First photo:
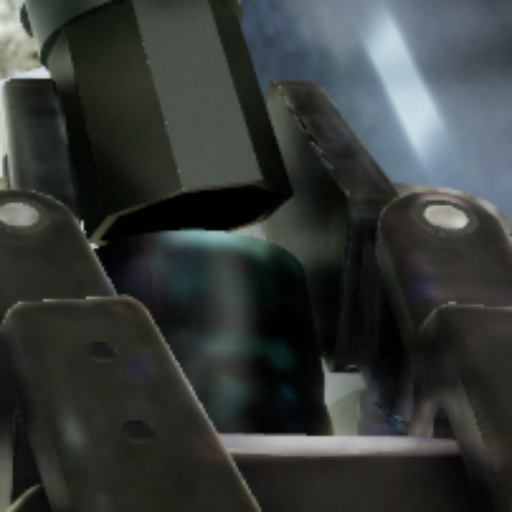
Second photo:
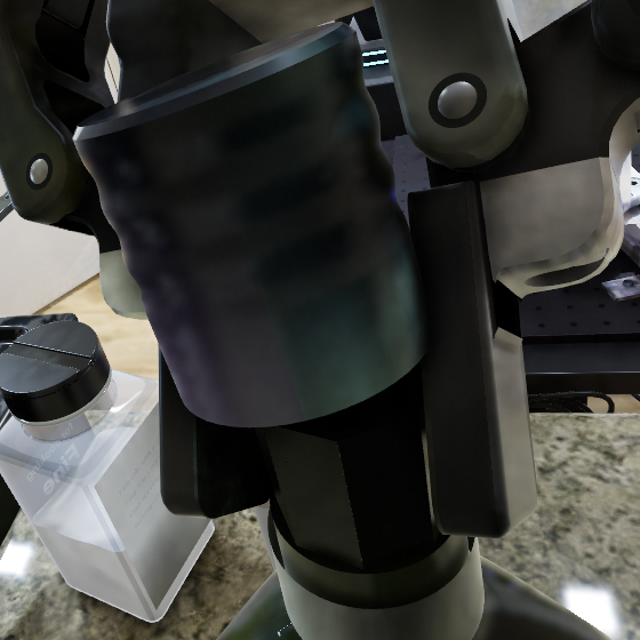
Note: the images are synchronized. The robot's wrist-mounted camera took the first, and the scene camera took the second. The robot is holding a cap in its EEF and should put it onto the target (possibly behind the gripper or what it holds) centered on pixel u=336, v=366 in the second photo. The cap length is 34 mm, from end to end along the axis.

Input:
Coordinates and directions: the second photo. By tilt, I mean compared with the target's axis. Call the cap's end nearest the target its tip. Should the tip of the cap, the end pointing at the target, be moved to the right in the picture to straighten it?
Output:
No
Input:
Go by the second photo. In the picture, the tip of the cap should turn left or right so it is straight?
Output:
left
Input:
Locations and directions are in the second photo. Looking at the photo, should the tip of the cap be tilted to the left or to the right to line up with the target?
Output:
To the left.
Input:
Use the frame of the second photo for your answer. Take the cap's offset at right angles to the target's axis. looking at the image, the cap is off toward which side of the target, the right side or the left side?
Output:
the left side
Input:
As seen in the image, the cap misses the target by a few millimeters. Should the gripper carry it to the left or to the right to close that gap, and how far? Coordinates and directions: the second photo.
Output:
To the right, 4.0 mm
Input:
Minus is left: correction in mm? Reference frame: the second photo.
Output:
4.0 mm
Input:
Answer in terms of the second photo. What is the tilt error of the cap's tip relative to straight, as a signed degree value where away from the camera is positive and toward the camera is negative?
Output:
-13°
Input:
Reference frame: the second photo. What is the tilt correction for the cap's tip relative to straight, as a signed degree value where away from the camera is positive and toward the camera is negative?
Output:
+13°
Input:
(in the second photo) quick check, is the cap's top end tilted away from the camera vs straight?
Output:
yes
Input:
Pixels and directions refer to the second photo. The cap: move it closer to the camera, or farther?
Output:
Farther
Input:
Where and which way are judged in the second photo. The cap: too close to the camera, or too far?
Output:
Too close
